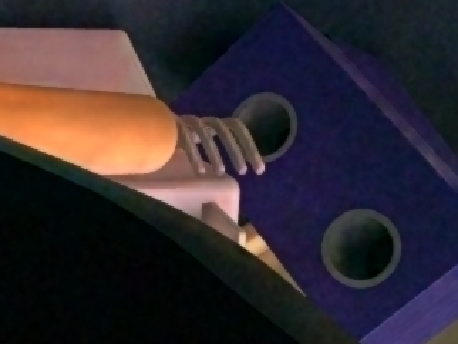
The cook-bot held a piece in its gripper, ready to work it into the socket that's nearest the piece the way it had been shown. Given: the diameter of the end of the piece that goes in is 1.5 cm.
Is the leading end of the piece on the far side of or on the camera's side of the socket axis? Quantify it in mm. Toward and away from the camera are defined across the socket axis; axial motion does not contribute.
4.7 mm to the camera's side
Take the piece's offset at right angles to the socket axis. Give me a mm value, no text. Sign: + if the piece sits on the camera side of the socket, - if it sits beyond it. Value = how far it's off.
4.7
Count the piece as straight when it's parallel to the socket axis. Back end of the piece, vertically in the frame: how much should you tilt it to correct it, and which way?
12°, up
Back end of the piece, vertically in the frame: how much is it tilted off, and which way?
12°, down
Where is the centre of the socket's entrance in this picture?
(360, 248)
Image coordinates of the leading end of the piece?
(145, 134)
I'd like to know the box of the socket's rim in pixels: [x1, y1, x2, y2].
[328, 216, 393, 280]
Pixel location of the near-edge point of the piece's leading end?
(178, 147)
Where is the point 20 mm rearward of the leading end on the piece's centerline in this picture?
(85, 133)
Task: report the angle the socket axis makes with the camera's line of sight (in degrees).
20
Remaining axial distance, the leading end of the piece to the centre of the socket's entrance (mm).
138.0 mm
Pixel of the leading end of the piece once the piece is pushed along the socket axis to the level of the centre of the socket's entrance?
(381, 240)
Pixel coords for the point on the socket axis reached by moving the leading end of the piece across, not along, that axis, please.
(116, 147)
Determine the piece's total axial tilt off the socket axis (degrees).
12
